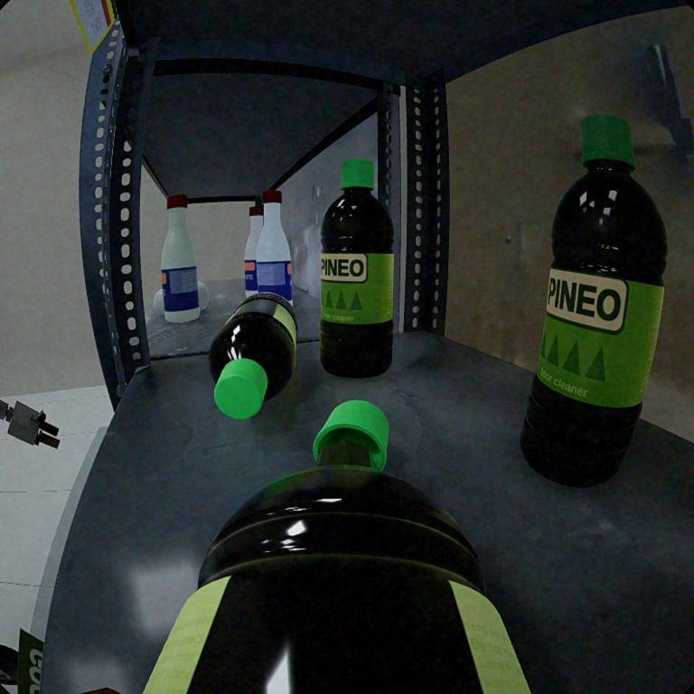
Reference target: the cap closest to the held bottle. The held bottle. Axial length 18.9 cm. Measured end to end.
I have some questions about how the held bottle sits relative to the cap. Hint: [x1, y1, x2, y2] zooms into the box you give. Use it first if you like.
[180, 360, 450, 630]
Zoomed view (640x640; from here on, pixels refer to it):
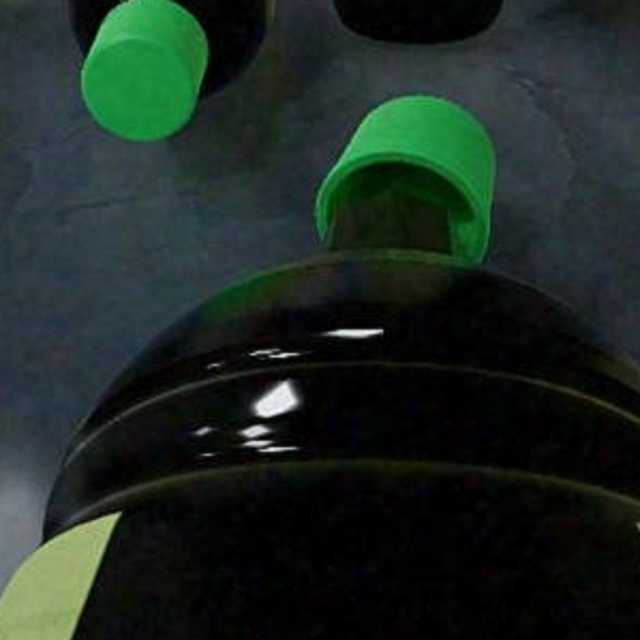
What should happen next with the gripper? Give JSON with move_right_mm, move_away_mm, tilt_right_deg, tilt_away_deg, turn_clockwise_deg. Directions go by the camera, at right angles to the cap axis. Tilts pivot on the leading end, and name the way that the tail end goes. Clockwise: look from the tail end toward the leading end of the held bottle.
{"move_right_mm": -0.2, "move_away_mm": -1.5, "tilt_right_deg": -9, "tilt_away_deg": 7, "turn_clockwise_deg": 0}
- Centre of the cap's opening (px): [400, 226]
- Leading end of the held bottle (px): [391, 254]
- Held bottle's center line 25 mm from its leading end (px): [389, 347]
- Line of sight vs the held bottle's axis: 32°
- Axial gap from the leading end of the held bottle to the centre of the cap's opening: 6.2 mm
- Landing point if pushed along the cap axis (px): [399, 234]
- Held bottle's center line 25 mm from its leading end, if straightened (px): [356, 354]
